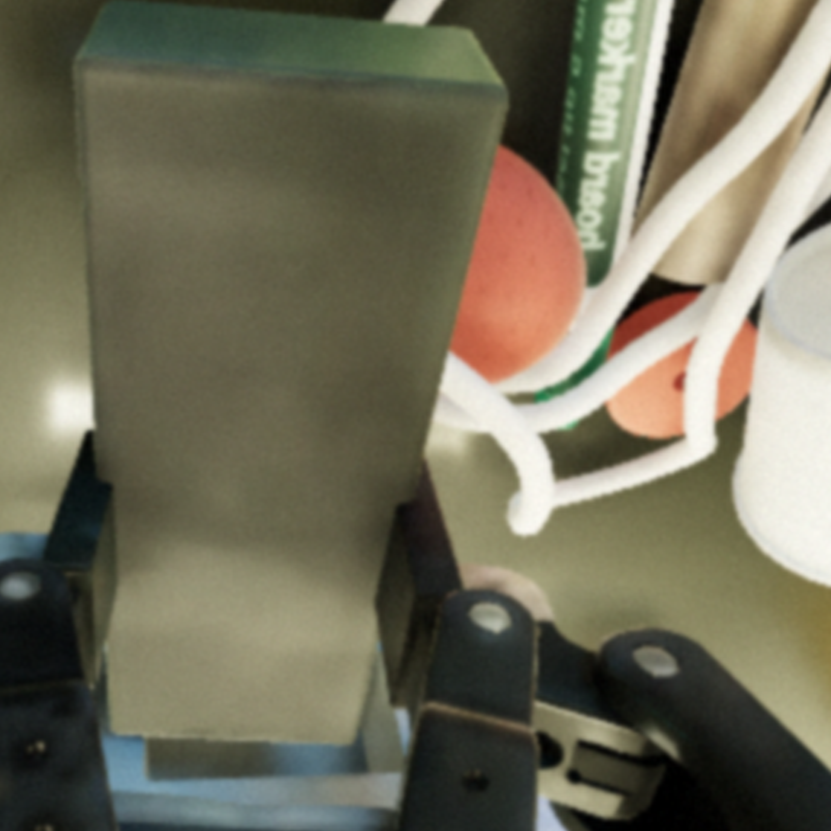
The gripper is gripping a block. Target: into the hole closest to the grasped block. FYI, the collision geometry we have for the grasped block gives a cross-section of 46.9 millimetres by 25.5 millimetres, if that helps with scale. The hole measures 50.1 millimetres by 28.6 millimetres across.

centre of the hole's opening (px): (271, 710)
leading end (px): (234, 688)
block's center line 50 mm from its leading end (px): (251, 501)
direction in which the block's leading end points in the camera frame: [-0.08, 0.76, 0.65]
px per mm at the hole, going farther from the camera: 4.4
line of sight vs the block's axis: 37°
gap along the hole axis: 1.3 mm
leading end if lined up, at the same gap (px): (271, 707)
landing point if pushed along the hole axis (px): (234, 692)
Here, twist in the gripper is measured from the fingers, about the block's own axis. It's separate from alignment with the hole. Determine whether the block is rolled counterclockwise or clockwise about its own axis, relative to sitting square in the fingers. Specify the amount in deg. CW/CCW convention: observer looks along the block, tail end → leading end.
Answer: counterclockwise, 1°
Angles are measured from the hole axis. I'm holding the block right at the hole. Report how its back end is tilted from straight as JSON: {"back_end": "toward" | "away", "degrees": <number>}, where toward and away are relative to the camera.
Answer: {"back_end": "away", "degrees": 4}
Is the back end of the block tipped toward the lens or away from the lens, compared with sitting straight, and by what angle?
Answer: Away from the lens, 4°
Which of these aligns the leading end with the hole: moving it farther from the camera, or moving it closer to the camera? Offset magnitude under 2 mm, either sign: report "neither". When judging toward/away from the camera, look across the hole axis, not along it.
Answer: closer
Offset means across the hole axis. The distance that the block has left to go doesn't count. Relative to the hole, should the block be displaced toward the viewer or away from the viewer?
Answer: Toward the viewer
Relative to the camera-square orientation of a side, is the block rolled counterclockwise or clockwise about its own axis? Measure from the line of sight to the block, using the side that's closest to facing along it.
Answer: counterclockwise
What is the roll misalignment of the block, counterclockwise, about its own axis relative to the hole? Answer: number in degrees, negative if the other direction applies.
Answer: -5
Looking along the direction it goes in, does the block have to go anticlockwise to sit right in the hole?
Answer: Yes
